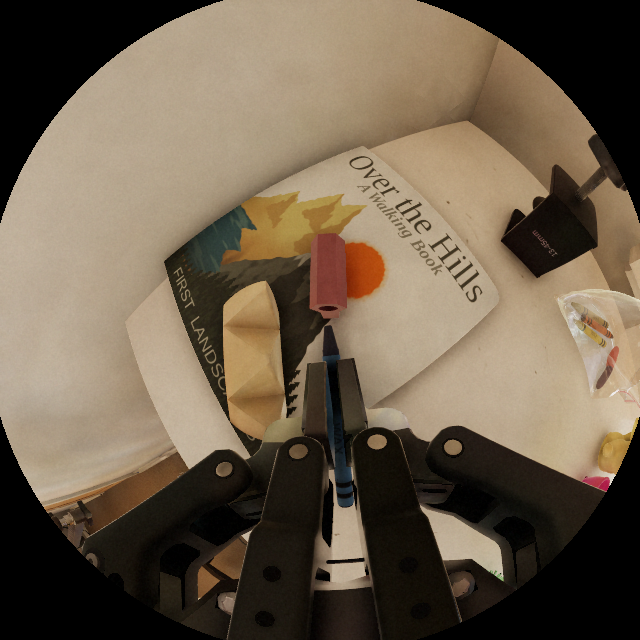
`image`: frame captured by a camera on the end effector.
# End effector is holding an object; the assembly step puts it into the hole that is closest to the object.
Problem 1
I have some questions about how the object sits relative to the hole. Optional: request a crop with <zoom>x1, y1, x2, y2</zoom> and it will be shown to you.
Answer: <zoom>270, 290, 380, 400</zoom>
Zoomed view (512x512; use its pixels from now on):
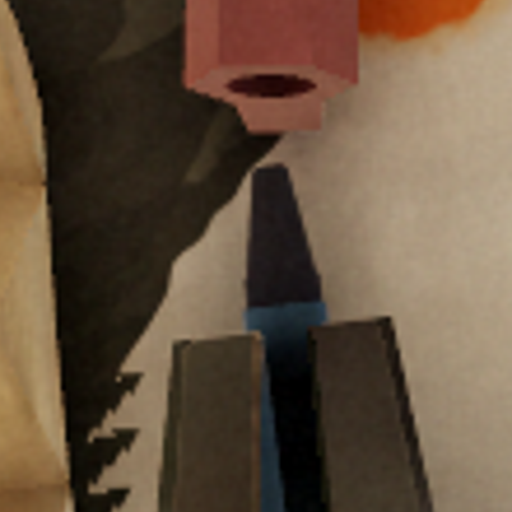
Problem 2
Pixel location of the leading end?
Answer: (269, 166)
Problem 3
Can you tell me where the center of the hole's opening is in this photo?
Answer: (270, 86)
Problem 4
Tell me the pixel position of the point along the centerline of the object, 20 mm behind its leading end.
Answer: (292, 381)
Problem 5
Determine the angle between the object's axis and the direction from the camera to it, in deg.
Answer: 81
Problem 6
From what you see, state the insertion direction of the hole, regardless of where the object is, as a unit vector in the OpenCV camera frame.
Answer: [0.01, -0.98, 0.20]
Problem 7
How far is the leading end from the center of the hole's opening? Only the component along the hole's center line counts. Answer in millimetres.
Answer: 8.1 mm
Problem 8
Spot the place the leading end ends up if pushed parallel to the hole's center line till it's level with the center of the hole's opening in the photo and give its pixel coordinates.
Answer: (269, 82)
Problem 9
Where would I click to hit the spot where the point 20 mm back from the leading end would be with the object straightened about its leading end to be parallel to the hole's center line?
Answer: (268, 383)
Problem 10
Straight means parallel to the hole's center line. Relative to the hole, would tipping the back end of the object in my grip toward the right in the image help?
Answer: No
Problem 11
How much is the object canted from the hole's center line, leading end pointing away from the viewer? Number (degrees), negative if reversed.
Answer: -1
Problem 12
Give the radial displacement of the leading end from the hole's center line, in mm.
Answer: 1.7
